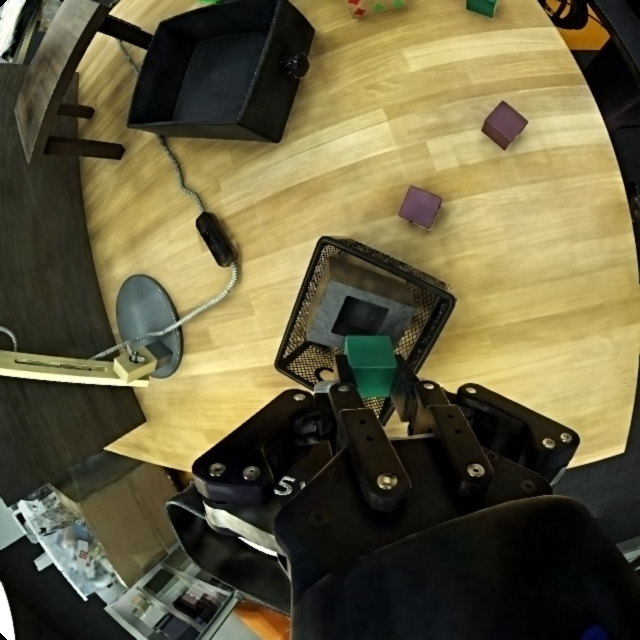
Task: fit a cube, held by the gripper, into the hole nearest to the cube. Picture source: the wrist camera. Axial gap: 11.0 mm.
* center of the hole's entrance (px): (359, 321)
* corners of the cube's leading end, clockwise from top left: (346, 334), (390, 335), (382, 365), (342, 365)
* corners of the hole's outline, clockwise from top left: (346, 295), (389, 309), (371, 344), (330, 332)
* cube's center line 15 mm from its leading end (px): (368, 369)
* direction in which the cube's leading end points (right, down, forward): [-0.01, -0.61, 0.79]
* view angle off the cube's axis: 44 degrees
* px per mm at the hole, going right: 1.7
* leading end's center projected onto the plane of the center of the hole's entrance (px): (363, 340)
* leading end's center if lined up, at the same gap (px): (361, 331)
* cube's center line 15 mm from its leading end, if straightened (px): (368, 367)
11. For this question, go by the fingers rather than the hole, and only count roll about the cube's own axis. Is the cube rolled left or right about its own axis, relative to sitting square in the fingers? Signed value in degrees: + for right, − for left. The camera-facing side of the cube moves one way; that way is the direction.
0
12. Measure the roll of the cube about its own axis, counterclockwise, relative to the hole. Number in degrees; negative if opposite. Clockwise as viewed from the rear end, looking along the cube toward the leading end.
17
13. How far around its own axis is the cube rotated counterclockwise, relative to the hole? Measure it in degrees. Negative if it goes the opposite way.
17
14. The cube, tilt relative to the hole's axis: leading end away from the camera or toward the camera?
toward
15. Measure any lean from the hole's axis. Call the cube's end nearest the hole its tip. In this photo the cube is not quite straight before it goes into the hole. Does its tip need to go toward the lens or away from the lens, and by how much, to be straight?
Away from the lens, 6°
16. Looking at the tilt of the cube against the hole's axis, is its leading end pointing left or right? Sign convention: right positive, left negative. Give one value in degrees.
0
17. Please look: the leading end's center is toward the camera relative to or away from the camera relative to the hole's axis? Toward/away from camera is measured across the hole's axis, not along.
away
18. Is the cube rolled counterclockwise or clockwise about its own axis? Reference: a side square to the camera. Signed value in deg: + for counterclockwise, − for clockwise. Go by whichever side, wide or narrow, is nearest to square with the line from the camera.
-15
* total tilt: 6 degrees
